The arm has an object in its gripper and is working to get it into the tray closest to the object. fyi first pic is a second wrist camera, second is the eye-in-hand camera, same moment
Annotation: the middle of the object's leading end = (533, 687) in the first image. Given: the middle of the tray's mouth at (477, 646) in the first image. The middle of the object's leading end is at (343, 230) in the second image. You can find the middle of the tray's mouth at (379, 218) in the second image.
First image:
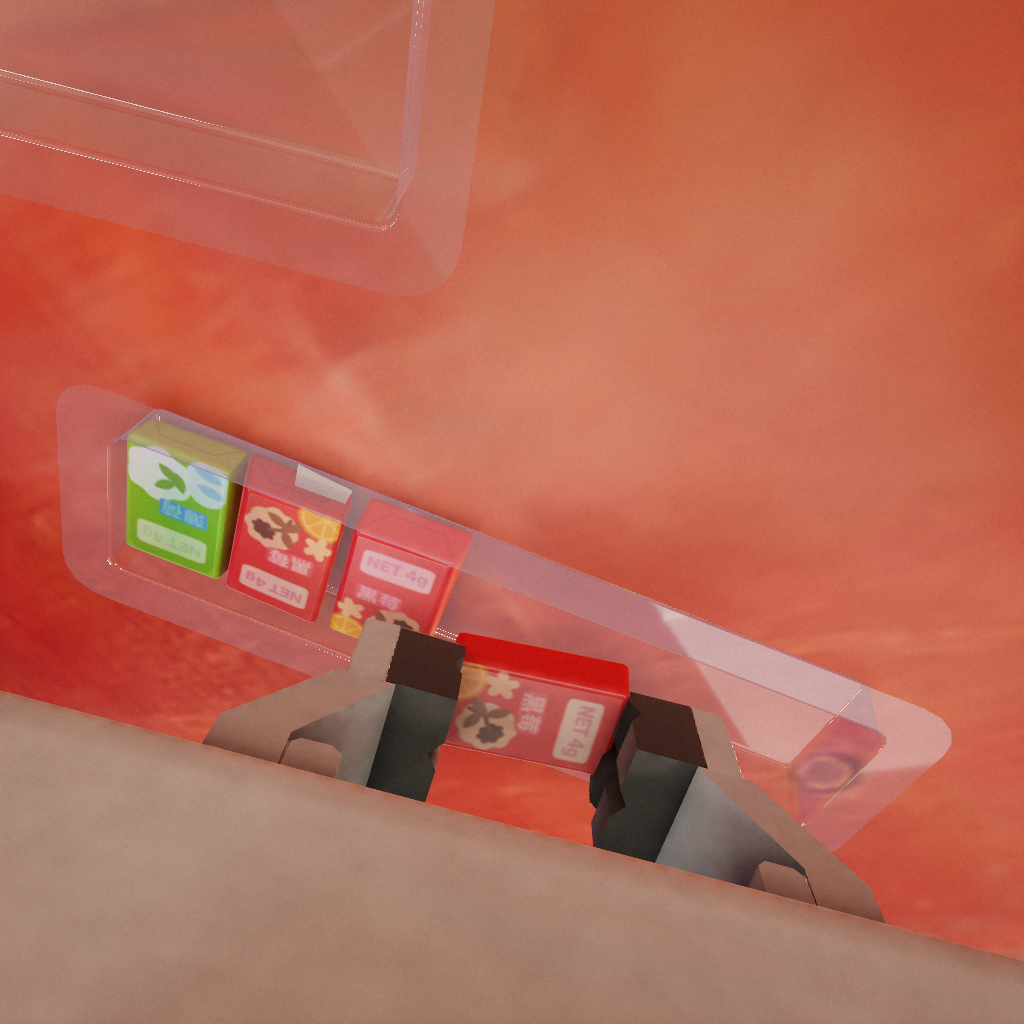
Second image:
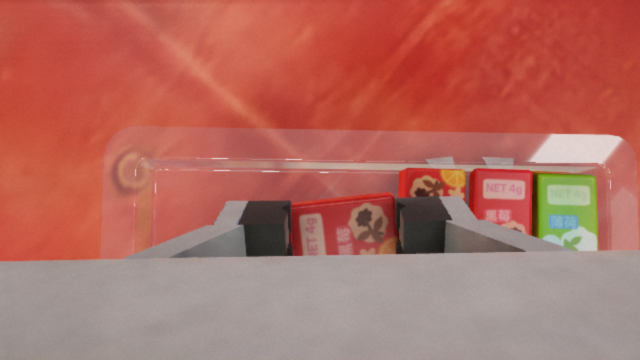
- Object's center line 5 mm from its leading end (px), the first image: (531, 710)
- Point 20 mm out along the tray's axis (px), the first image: (440, 751)
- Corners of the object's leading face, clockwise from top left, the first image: (458, 627), (631, 662), (603, 744), (440, 711)
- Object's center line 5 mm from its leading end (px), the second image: (343, 235)
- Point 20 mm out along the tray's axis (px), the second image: (395, 220)
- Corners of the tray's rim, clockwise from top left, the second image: (137, 158), (607, 166), (610, 276), (133, 275)
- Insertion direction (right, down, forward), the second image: [-0.06, 0.06, 1.00]
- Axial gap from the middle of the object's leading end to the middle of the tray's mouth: 5.8 mm
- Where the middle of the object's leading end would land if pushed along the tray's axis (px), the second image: (340, 229)
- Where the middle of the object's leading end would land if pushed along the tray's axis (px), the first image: (541, 658)
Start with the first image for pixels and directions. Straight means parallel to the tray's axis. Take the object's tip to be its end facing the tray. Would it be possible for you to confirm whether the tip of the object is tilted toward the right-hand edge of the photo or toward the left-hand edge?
It is tilted toward the left-hand edge.
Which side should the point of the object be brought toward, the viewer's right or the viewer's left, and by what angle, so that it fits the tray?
The viewer's right, 6°
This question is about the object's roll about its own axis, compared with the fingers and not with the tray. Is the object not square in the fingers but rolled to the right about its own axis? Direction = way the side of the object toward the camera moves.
No
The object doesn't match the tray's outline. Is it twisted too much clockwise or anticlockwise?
anticlockwise
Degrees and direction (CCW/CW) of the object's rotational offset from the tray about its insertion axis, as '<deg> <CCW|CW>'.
8 CCW
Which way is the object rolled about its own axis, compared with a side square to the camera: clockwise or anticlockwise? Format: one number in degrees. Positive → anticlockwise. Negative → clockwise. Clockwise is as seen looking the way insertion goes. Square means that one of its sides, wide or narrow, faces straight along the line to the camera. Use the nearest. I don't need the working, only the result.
-7
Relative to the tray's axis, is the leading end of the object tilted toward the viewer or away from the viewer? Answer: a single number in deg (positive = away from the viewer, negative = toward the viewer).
11
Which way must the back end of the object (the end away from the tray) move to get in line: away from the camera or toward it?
Away from the camera
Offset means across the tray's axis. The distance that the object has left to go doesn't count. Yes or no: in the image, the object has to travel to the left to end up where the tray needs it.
Yes
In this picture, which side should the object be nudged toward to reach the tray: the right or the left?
It should be nudged toward the left.
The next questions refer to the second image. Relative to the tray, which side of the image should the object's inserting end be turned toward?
Left
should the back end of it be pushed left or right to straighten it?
right
